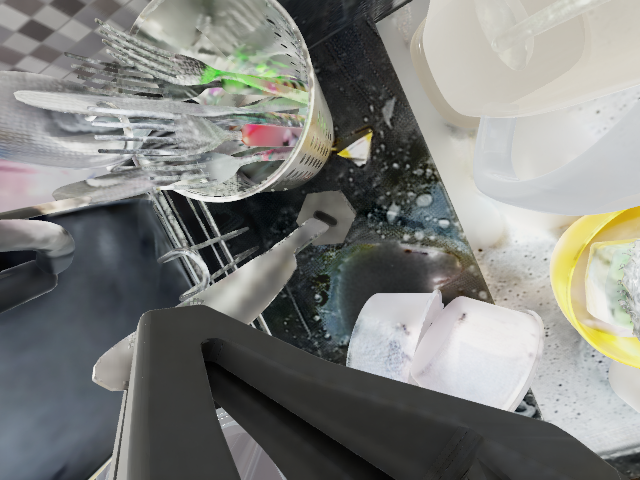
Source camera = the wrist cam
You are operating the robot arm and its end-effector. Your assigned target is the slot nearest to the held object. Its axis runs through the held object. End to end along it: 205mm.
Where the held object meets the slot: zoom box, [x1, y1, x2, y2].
[270, 180, 370, 280]
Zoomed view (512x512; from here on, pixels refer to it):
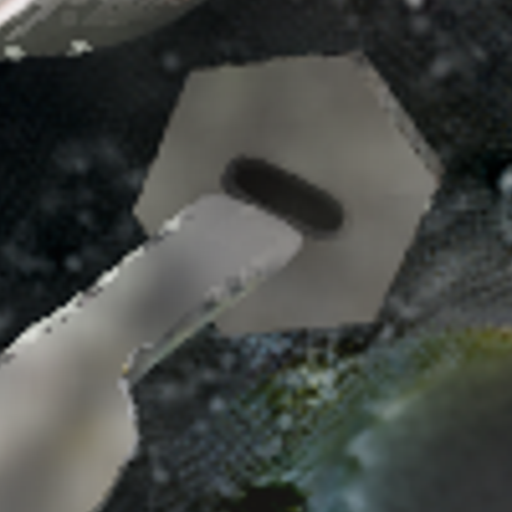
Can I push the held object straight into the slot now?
Yes. It's lined up and straight, so slide it straight in.
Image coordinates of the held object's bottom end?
[259, 216]
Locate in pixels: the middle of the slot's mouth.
[282, 198]
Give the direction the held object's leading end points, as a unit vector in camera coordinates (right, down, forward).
[0.16, -0.20, 0.97]
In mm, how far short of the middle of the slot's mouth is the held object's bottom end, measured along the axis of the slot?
Unclear from nearly end-on: probably 7 to 35 mm. A side view would help.
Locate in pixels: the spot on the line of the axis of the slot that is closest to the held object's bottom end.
[268, 210]
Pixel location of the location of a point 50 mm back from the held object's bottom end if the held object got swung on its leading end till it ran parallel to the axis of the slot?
[204, 262]
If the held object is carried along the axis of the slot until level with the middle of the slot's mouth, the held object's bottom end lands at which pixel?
[274, 203]
